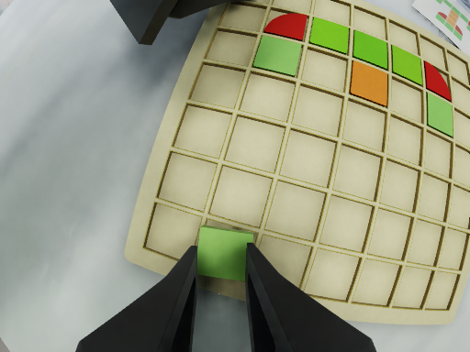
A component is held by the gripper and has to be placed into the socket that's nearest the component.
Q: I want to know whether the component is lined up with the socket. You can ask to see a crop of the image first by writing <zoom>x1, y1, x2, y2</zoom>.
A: <zoom>170, 180, 280, 290</zoom>
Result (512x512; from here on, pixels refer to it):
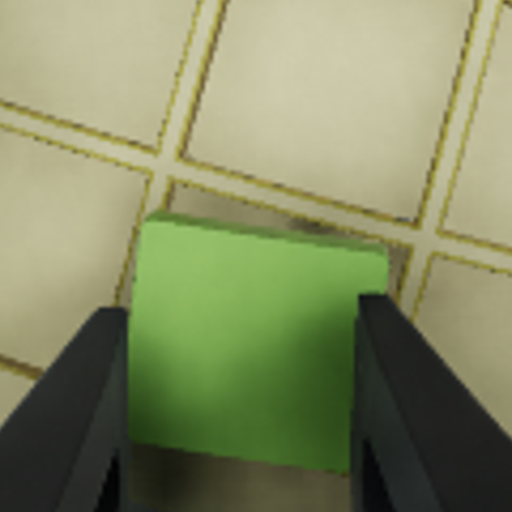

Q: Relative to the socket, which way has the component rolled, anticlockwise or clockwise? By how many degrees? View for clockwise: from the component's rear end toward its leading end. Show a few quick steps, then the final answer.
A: Across its leading end, its midline runs from (133, 319) to (370, 354)
Matched to the socket, that would run from (135, 306) to (366, 367)
So it's rolled about 7° anticlockwise
So: Anticlockwise, 7 degrees

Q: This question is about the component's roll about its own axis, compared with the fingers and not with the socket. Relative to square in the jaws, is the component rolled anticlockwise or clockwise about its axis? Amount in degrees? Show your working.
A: Across its leading end, its midline runs from (133, 319) to (370, 354)
Square in the fingers, that would run from (132, 332) to (371, 342)
So it's rolled about 7° clockwise
So: Clockwise, 7 degrees
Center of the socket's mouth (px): (257, 329)
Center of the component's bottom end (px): (251, 338)
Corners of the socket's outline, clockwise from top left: (172, 181), (410, 249), (343, 471), (110, 401)
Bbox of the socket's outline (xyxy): [110, 181, 410, 471]
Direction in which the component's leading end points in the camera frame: [0.01, -0.07, 1.00]
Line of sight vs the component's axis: 22 degrees
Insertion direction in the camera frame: [0.06, 0.13, 0.99]

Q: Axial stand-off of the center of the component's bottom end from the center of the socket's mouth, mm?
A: Unclear when looking along the axis: about 2 to 16 mm. A look from the side would settle it.
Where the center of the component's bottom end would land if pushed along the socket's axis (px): (255, 331)
